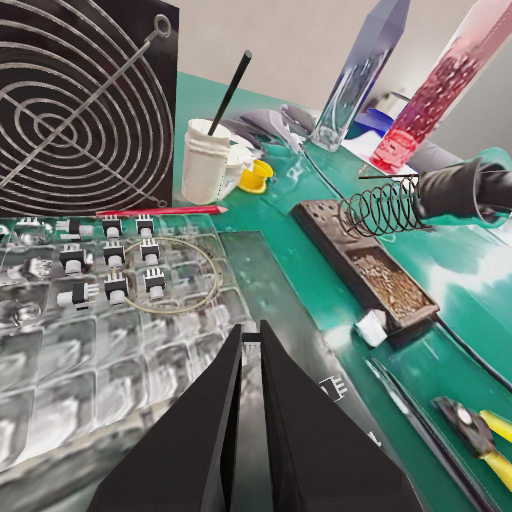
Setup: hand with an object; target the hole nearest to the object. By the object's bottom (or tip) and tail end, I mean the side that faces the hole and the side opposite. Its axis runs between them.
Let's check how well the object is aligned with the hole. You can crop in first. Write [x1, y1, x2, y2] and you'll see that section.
[180, 290, 300, 410]
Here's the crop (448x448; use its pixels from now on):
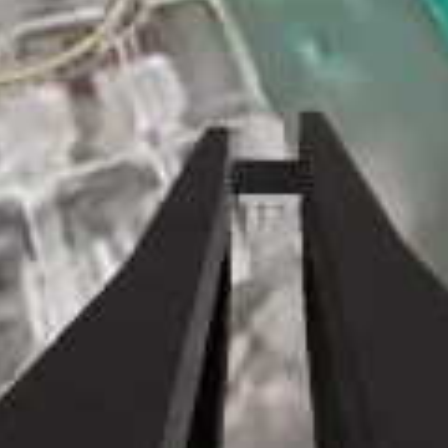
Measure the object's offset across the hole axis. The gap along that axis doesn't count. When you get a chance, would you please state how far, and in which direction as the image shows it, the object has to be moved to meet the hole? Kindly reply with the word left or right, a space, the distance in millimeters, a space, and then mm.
left 2.2 mm
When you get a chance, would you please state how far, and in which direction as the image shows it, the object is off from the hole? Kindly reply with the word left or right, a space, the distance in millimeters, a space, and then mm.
right 2.2 mm
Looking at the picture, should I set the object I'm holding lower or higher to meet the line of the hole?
higher
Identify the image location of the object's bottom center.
[255, 190]
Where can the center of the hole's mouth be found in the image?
[237, 182]
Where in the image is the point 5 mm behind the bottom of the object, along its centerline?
[263, 183]
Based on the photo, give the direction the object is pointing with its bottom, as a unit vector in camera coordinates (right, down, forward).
[-0.25, 0.52, 0.82]
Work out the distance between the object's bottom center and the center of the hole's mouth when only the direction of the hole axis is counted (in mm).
2.7
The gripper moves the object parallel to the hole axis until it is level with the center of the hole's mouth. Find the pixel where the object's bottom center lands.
[250, 197]
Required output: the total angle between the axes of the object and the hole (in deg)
11
